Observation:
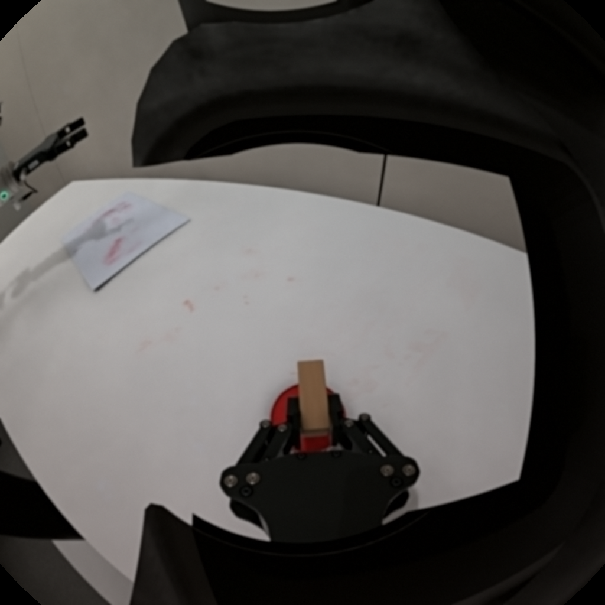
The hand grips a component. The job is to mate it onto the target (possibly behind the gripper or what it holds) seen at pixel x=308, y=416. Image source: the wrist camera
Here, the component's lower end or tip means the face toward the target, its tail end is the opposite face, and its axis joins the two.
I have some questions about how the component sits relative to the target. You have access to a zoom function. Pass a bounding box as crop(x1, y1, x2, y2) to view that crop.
crop(200, 330, 380, 510)
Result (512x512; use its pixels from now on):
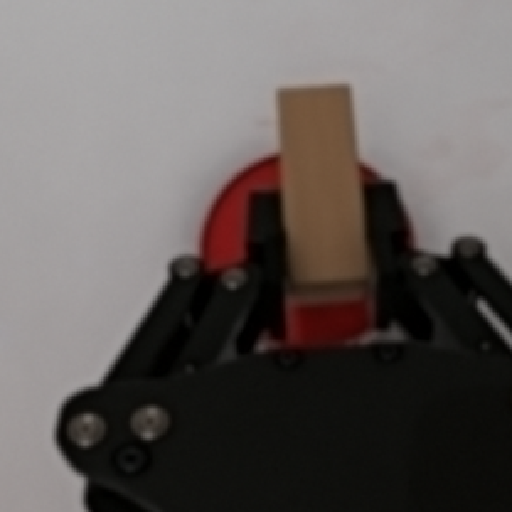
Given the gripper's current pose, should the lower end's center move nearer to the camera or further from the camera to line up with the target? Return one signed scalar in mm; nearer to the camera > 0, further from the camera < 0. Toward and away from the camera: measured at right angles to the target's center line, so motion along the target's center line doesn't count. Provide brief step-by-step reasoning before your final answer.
Lower end at (319, 214), target at (307, 245)
Gap along the axis ≈ 39.7 mm
Pushed straight on, it lands at (318, 255)
Its miss has a component of 9.4 px nearer to the camera
Scale that way ≈ 3.22 px/mm
Offset = 9.4 / 3.22 = 2.9 mm
Final answer: -2.9
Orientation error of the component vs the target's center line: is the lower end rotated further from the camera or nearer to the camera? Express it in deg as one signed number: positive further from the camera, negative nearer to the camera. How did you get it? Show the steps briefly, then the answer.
Lower end at (319, 214)
20 mm back along its center line: (320, 191)
If it were straight, that would be at (320, 187)
The difference has a component of 4.0 px nearer to the camera
At about 4.16 px/mm, that's 4.0 / 4.16 = 1.0 mm
Its tail end leans asin(1.0 / 20) = 3° that way, so its lower end points further from the camera
Final answer: +3
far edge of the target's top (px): (307, 147)
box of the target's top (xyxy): [200, 148, 414, 350]
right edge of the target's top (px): (415, 243)
